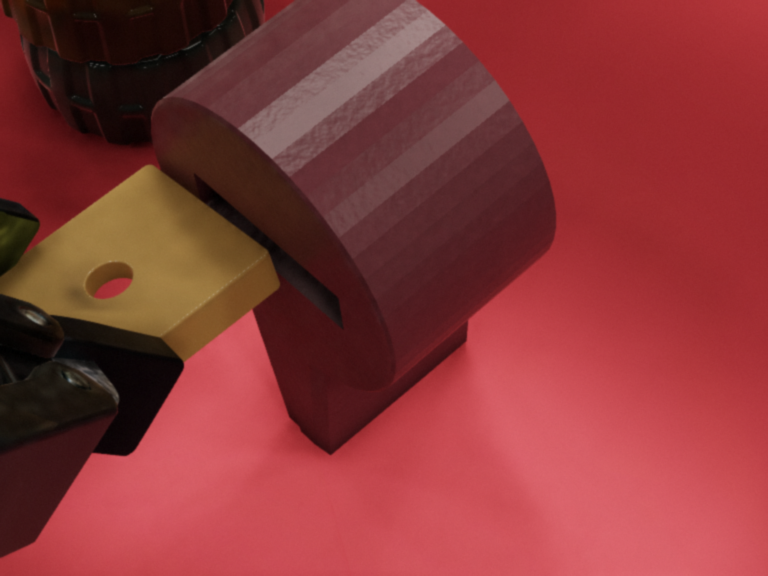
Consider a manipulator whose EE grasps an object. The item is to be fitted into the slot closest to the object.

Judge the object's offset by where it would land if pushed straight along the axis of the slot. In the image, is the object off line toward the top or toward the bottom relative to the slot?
Toward the top

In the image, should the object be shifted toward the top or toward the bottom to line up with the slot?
Toward the bottom

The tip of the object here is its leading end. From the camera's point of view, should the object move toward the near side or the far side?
Toward the near side.

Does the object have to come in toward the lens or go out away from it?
in
